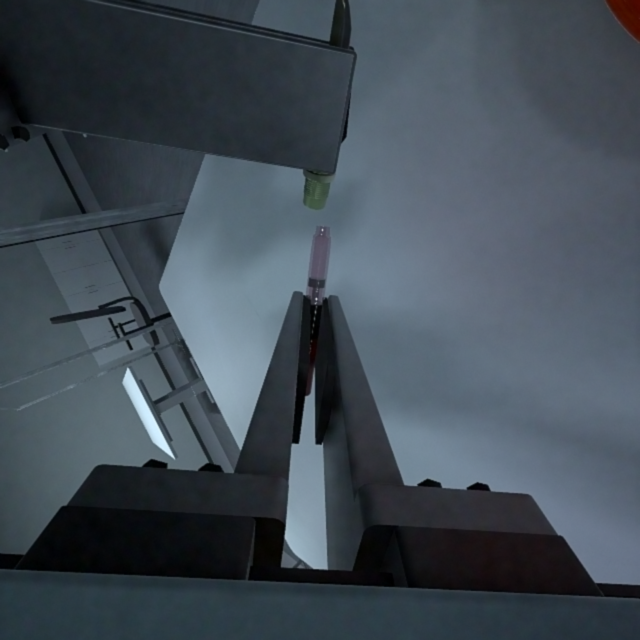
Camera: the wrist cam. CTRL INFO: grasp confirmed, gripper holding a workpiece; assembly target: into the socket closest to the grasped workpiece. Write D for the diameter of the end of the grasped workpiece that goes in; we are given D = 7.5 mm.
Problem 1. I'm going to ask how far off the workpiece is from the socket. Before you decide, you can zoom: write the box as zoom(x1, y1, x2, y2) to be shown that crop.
zoom(300, 180, 420, 300)
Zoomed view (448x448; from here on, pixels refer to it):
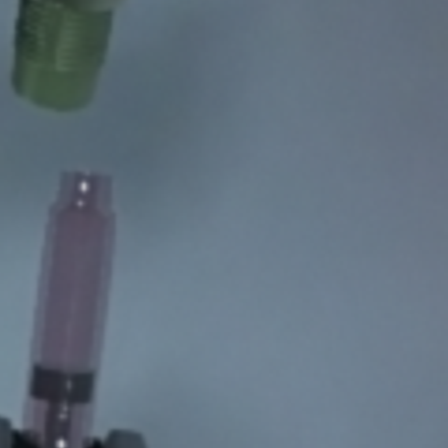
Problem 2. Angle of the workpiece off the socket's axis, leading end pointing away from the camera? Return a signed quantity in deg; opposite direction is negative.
26
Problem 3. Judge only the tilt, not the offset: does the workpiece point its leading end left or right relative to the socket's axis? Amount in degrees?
4° left
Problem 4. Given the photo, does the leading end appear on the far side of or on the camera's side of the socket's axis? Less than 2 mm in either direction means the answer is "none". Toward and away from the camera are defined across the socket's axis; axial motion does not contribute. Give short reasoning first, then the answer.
Leading end at (87, 172), socket at (52, 92)
Gap along the axis ≈ 5.6 mm
Pushed straight in, it lands at (98, 119)
Its miss has a component of 17.9 px towards the camera
Scale that way ≈ 4.43 px/mm
Offset = 17.9 / 4.43 = 4.0 mm
Final answer: Camera's side
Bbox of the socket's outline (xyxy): [17, 75, 88, 109]
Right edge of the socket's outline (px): (88, 99)
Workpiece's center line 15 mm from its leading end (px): (70, 321)
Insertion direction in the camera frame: [0.17, -0.71, -0.69]
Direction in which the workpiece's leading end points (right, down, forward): [0.12, -0.95, -0.29]
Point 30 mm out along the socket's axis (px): (13, 339)
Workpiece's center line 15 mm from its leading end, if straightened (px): (63, 298)
